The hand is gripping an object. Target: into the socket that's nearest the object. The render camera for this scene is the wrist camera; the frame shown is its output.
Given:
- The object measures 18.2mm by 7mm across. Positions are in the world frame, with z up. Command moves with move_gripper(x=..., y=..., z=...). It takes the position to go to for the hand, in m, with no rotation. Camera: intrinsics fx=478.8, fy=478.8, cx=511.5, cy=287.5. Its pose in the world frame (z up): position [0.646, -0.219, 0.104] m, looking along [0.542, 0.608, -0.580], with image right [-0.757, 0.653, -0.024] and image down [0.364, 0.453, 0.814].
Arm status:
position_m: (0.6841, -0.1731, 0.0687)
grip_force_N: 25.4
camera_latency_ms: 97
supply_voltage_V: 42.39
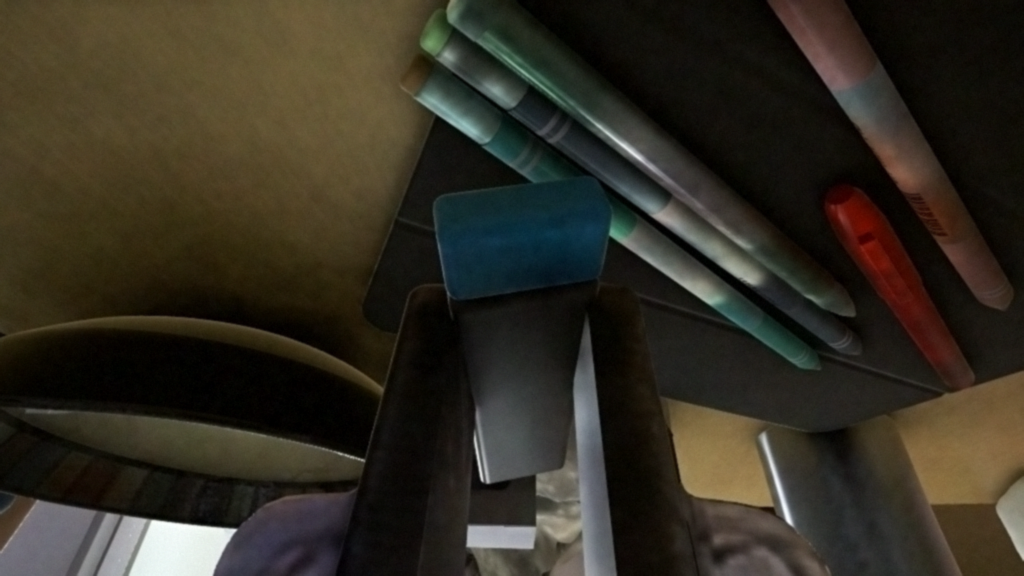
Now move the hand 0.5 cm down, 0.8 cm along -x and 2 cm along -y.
move_gripper(x=0.6761, y=-0.1931, z=0.0637)
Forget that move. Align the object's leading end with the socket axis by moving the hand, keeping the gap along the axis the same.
move_gripper(x=0.6953, y=-0.1824, z=0.0628)
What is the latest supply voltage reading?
42.39 V
